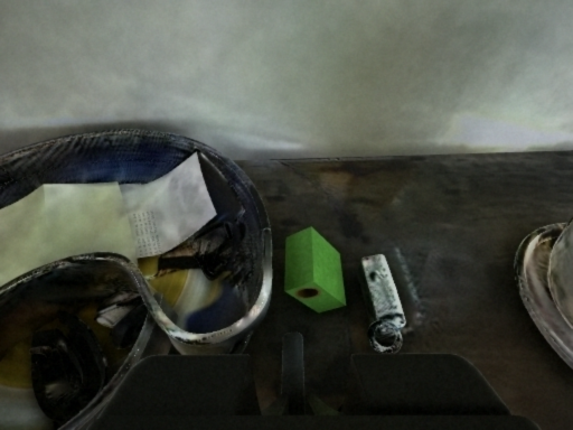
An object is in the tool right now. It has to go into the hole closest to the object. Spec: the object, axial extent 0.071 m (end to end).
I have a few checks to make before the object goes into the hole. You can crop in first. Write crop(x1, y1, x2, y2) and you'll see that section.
crop(210, 200, 430, 420)
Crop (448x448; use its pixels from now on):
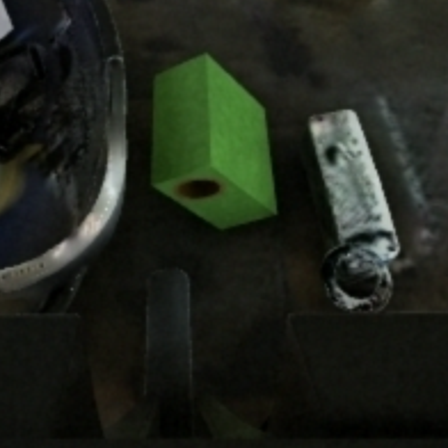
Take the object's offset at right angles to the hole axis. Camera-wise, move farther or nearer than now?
Farther
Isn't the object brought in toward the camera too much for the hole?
Yes
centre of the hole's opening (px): (199, 189)
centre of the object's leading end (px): (168, 272)
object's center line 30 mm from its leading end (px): (168, 399)
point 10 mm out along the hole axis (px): (199, 219)
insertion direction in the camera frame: [0.02, -0.74, 0.67]
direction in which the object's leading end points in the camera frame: [0.01, -0.76, 0.64]
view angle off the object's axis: 73°
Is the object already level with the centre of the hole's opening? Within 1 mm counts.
no
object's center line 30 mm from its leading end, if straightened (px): (167, 398)
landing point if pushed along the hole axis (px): (169, 181)
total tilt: 2°
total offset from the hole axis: 10.9 mm
